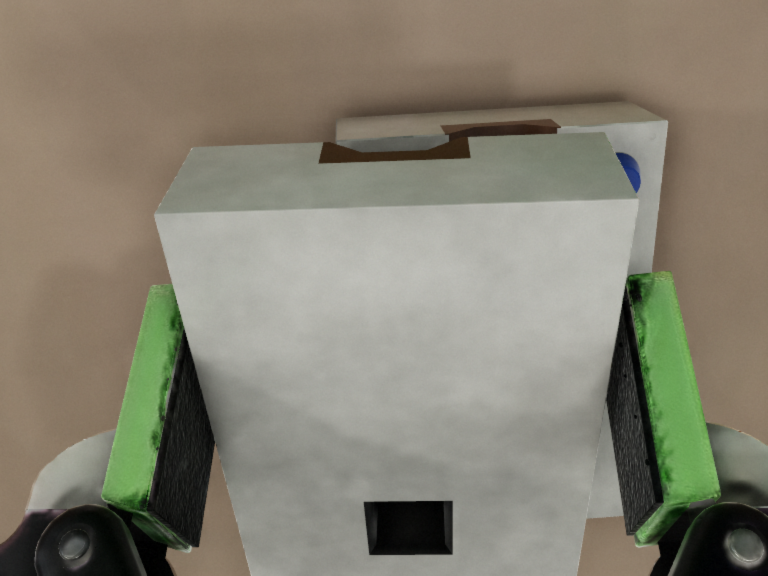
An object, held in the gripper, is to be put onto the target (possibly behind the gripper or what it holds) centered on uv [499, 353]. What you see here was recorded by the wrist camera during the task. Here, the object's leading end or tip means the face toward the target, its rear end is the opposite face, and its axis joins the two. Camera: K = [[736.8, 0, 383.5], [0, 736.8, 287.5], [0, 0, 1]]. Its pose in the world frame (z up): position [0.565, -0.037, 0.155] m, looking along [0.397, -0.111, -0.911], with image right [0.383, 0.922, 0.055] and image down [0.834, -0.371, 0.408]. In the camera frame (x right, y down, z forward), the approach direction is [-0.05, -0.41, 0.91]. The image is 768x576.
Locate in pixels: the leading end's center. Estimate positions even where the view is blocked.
(406, 372)
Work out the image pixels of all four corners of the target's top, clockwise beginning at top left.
(333, 138), (671, 118), (626, 517), (363, 537)
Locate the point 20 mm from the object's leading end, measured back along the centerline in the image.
(405, 449)
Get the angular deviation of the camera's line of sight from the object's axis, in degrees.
42°
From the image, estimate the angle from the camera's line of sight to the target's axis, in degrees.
31°
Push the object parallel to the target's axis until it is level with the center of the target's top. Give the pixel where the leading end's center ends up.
(400, 333)
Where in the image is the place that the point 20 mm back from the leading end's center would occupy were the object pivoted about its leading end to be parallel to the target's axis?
(415, 431)
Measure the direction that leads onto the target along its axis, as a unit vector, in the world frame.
[0.00, 0.00, -1.00]
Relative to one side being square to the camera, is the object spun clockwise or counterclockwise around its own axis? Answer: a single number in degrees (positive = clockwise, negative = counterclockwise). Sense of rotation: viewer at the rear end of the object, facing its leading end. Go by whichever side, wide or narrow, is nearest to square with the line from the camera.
-3
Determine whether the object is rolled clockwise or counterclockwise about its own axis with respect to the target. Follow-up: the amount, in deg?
0°
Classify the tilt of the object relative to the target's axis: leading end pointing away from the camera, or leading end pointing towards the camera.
towards
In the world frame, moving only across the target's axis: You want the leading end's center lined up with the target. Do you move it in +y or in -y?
+y
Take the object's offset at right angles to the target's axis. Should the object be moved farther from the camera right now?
Yes
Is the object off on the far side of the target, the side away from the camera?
No
